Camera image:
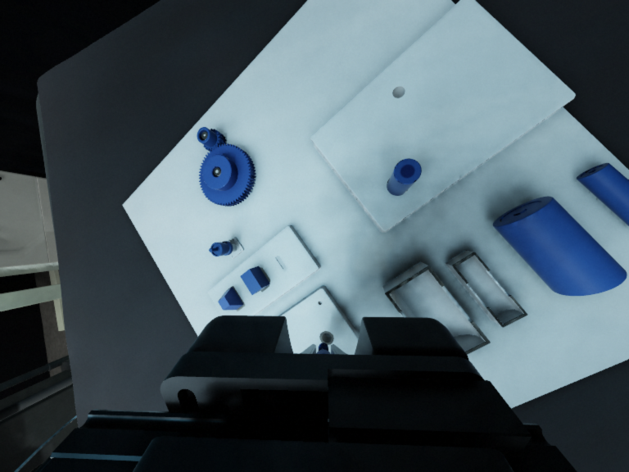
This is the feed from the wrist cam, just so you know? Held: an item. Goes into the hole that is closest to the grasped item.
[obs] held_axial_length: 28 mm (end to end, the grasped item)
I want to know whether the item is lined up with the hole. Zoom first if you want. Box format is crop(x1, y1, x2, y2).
crop(260, 300, 360, 400)
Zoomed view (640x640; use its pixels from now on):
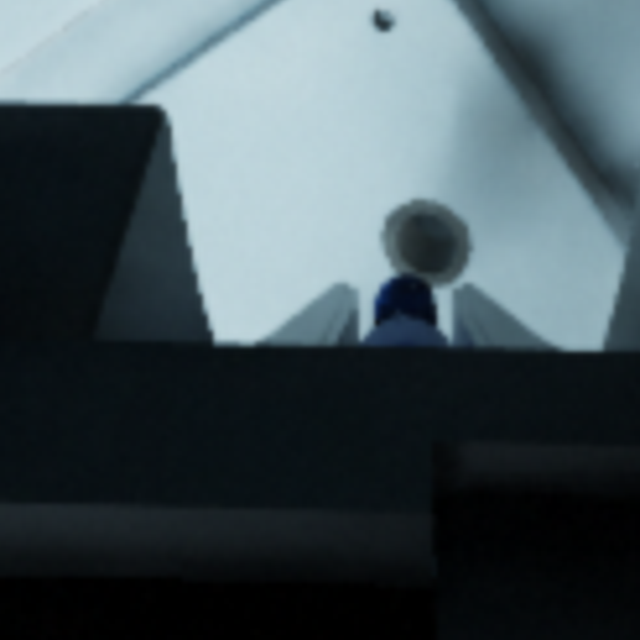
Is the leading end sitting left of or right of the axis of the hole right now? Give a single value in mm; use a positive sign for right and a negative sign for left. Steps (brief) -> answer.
Leading end at (405, 306), hole at (426, 243)
Gap along the axis ≈ 15.1 mm
Pushed straight in, it lands at (426, 246)
Its miss has a component of 1.2 px right
Scale that way ≈ 7.24 px/mm
Offset = 1.2 / 7.24 = 0.2 mm
Answer: +0.2
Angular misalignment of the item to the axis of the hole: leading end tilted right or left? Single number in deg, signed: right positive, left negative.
-7
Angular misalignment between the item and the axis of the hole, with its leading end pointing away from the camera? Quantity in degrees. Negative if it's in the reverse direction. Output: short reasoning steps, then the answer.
Leading end at (405, 306)
10 mm back along its center line: (404, 338)
If it were straight, that would be at (388, 353)
The difference has a component of 18.9 px towards the camera
At about 7.67 px/mm, that's 18.9 / 7.67 = 2.5 mm
Its back end leans asin(2.5 / 10) = 14° that way, so its leading end points away from the camera
Answer: +14
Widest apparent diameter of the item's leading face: 69 px
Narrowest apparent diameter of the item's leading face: 63 px
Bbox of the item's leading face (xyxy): [373, 272, 437, 341]
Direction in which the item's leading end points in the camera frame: [0.05, 0.17, 0.98]
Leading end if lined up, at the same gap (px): (404, 304)
